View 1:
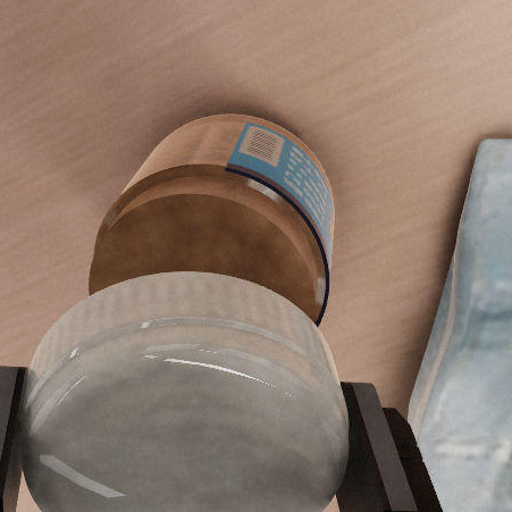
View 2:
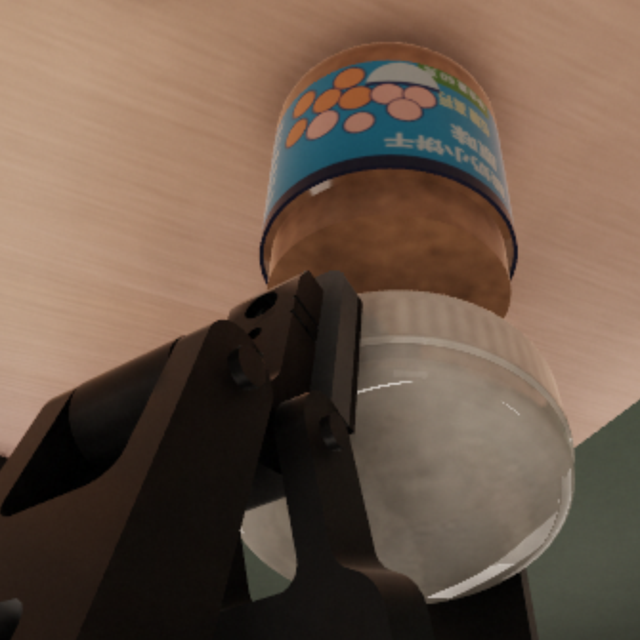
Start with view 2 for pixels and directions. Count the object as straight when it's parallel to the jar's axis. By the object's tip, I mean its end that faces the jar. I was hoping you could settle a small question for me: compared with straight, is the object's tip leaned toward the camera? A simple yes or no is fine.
No
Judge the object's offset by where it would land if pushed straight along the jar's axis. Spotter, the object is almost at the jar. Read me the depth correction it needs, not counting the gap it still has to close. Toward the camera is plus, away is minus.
-4 mm
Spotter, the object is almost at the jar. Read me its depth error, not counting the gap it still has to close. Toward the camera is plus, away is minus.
+4 mm
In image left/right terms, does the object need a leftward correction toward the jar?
Yes
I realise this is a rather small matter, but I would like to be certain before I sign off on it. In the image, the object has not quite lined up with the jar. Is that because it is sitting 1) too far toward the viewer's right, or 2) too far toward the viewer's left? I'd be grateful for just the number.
1
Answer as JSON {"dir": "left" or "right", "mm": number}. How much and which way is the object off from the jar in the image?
{"dir": "right", "mm": 1}
